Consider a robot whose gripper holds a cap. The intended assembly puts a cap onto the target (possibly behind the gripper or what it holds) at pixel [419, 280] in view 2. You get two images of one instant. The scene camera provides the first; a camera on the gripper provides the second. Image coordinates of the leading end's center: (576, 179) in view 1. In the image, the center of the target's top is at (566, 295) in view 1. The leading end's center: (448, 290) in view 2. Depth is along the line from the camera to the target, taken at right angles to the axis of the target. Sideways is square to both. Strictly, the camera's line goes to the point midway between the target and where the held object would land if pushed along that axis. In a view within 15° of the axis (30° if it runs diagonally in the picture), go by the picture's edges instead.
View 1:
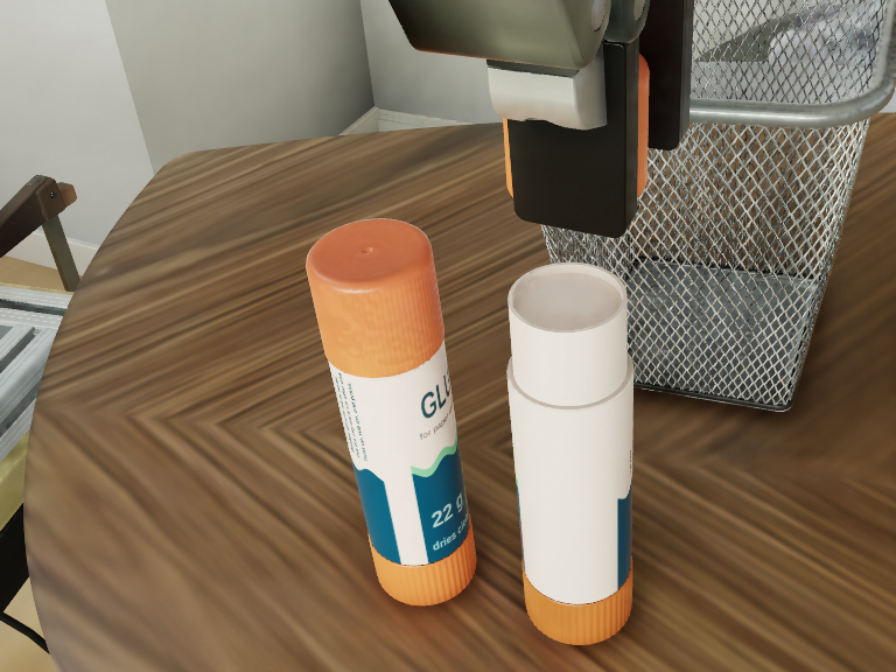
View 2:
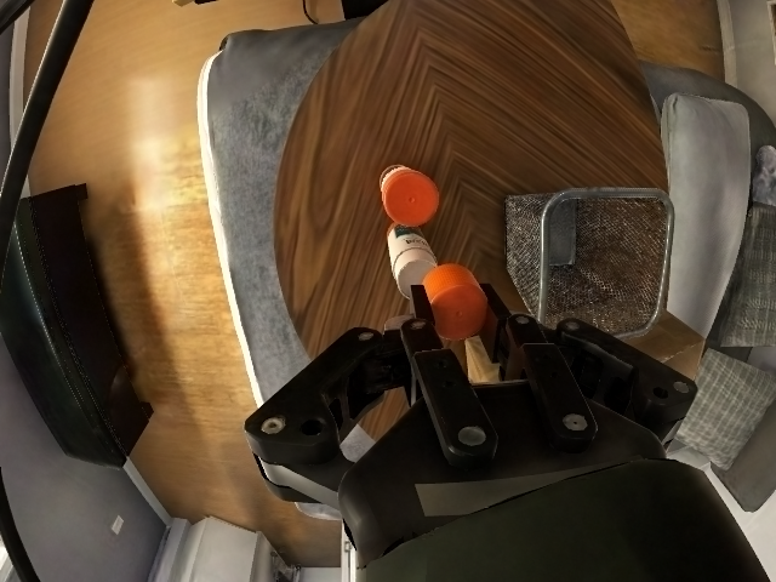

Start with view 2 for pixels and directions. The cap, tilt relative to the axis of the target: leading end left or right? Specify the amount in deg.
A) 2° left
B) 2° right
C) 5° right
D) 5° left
B

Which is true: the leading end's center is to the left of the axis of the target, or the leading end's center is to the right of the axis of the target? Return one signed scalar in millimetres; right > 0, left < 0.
11.8

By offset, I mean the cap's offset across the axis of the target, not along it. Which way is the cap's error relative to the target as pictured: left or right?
Right
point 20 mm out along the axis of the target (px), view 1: (562, 210)
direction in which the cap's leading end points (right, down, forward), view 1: [0.09, 0.77, 0.63]
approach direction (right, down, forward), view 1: [0.11, 0.78, 0.61]
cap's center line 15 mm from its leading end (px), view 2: (454, 304)
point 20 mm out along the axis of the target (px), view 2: (424, 295)
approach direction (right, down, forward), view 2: [-0.04, -0.38, 0.92]
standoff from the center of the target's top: 19.8 mm
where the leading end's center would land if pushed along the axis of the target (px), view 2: (441, 276)
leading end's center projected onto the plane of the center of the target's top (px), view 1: (579, 262)
